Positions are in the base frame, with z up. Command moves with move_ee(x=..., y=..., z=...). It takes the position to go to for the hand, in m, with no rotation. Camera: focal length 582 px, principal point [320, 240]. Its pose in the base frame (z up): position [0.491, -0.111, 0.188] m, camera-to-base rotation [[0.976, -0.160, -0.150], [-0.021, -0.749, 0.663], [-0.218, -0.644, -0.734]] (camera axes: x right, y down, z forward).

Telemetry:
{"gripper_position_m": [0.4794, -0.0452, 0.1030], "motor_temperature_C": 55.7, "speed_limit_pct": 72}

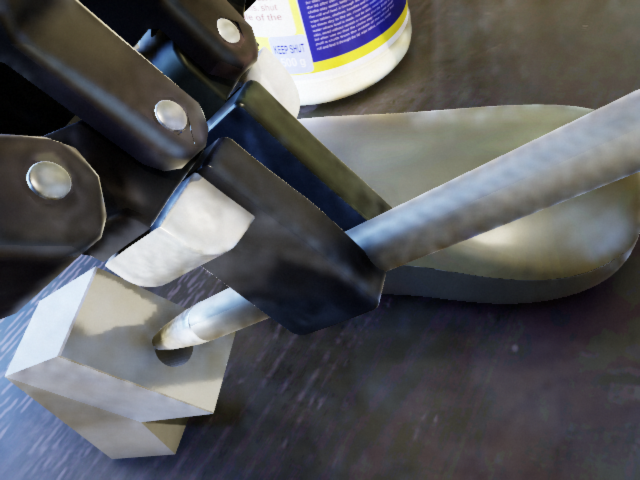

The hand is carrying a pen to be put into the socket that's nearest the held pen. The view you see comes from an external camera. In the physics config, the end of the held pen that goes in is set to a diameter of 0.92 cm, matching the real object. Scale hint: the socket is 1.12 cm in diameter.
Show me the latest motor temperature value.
55.7 C

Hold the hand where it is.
move_ee(x=0.4794, y=-0.0452, z=0.1030)
